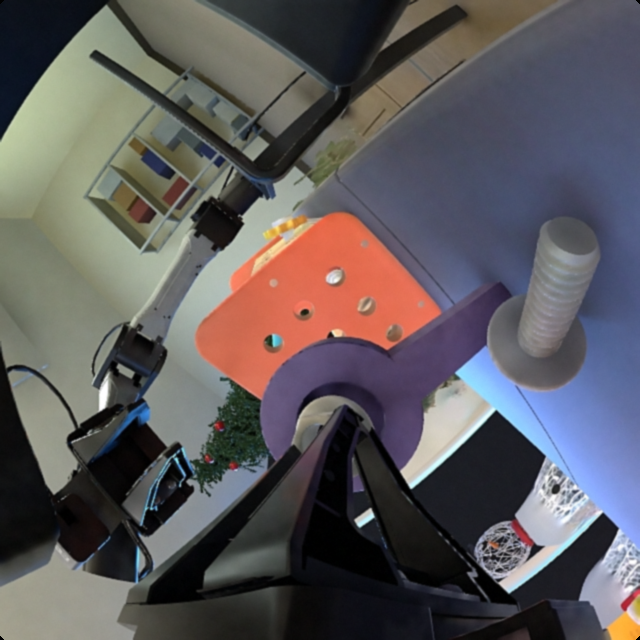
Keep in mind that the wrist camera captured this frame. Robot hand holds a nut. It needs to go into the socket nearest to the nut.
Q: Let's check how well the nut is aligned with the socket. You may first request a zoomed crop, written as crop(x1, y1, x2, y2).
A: crop(240, 330, 430, 520)
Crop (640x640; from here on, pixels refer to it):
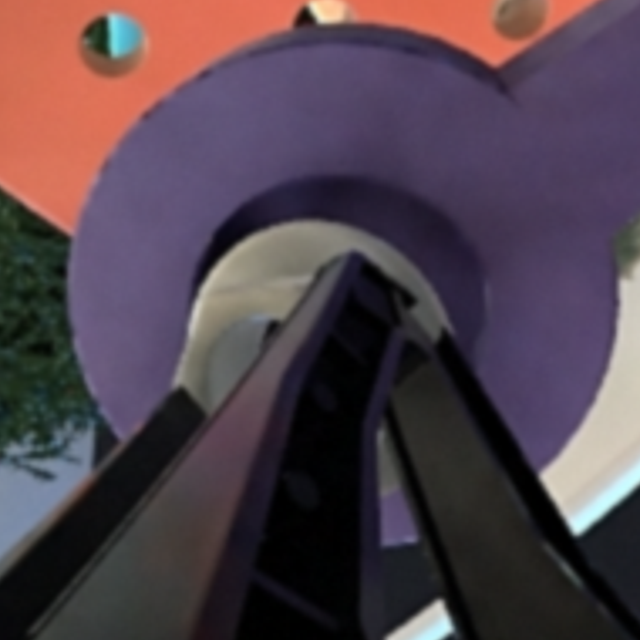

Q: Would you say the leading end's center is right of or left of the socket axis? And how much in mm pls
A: 0.8 mm left

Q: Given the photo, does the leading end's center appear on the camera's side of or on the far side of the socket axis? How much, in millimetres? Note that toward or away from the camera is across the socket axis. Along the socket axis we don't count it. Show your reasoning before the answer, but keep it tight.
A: Leading end at (321, 363), socket at (338, 318)
Gap along the axis ≈ 9.2 mm
Pushed straight in, it lands at (328, 333)
Its miss has a component of 16.2 px away from the camera
Scale that way ≈ 7.56 px/mm
Offset = 16.2 / 7.56 = 2.1 mm
=> 2.1 mm to the far side

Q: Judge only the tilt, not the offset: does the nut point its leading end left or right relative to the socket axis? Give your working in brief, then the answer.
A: Leading end at (321, 363)
10 mm back along its center line: (278, 383)
If it were straight, that would be at (313, 402)
The difference has a component of 38.7 px left
At about 9.64 px/mm, that's 38.7 / 9.64 = 4.0 mm
Its rear end leans asin(4.0 / 10) = 24° that way, so its leading end points right
=> right

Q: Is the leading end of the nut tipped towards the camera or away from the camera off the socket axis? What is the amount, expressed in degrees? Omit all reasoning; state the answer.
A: 6 degrees away
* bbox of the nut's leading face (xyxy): [198, 219, 461, 500]
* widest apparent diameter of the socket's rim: 302 px
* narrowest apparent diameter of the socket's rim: 275 px
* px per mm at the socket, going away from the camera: 7.6
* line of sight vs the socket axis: 22 degrees
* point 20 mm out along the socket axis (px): (324, 389)
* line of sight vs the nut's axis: 30 degrees
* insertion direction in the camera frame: [0.13, -0.04, 0.99]
